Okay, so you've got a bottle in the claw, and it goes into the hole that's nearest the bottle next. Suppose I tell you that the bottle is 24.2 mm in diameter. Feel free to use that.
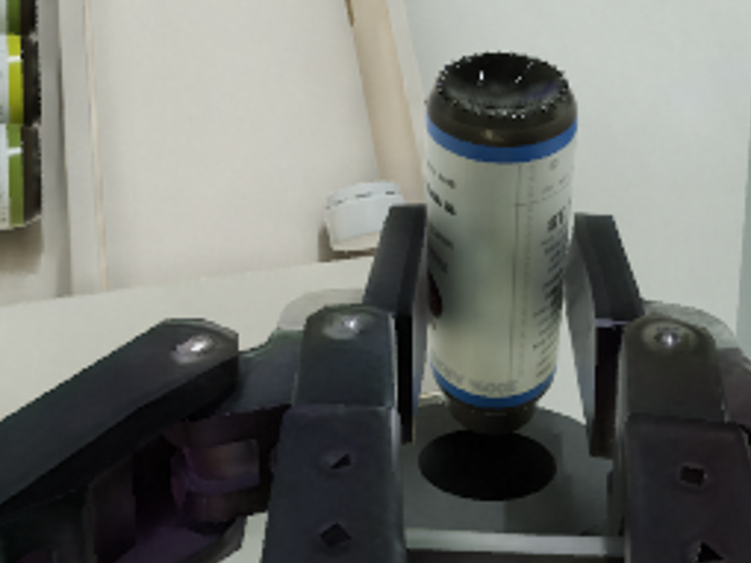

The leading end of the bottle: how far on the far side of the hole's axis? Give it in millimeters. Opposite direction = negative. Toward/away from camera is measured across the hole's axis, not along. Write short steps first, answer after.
Leading end at (491, 394), hole at (486, 461)
Gap along the axis ≈ 8.4 mm
Pushed straight in, it lands at (490, 436)
Its miss has a component of 25.2 px to the far side
Scale that way ≈ 2.69 px/mm
Offset = 25.2 / 2.69 = 9.4 mm
=> +9.4
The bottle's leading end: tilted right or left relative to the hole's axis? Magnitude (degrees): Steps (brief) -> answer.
Leading end at (491, 394)
50 mm back along its center line: (498, 186)
If it were straight, that would be at (496, 139)
The difference has a component of 3.0 px right
At about 5.64 px/mm, that's 3.0 / 5.64 = 0.5 mm
Its rear end leans asin(0.5 / 50) = 1° that way, so its leading end points left
=> 1 degree left
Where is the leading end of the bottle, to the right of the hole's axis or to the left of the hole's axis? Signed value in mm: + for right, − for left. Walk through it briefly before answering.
Leading end at (491, 394), hole at (486, 461)
Gap along the axis ≈ 8.4 mm
Pushed straight in, it lands at (490, 436)
Its miss has a component of 3.5 px right
Scale that way ≈ 5.29 px/mm
Offset = 3.5 / 5.29 = 0.7 mm
=> +0.7
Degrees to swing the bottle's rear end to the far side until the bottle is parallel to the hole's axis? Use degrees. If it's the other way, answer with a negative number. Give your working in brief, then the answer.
If it were straight, the bottle would be seen about 65° from end-on
It's seen about 40° from end-on
Its rear end leans 65 - 40 = 25° to the near side, so its leading end points to the far side
=> +25
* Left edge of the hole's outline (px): (418, 458)
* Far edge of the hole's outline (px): (487, 428)
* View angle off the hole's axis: 61 degrees
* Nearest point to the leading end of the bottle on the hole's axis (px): (487, 417)
